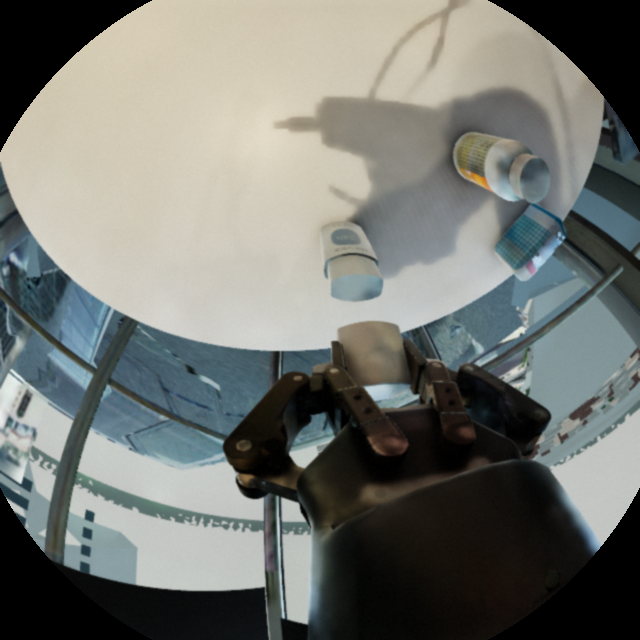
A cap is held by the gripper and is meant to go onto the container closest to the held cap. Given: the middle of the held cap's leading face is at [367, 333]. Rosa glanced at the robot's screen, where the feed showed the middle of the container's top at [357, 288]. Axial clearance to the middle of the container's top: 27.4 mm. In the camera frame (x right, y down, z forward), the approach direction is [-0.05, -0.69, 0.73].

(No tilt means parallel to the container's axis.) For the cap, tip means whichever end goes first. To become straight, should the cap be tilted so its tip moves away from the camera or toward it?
It should be tilted so its tip moves away from the camera.
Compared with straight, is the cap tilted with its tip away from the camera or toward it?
It's tilted with its tip toward the camera.
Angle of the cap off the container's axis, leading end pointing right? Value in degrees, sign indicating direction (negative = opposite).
4
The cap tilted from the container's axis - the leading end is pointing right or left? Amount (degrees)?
4° right
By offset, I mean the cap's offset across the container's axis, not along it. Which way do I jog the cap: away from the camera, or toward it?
toward
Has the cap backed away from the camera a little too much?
Yes
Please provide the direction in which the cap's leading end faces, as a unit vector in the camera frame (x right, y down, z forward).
[-0.03, -0.79, 0.61]
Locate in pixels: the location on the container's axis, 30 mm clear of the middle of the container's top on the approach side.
[364, 315]
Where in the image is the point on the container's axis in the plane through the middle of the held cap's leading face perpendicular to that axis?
[363, 313]
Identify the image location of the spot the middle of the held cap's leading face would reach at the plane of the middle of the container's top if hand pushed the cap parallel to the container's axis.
[361, 308]
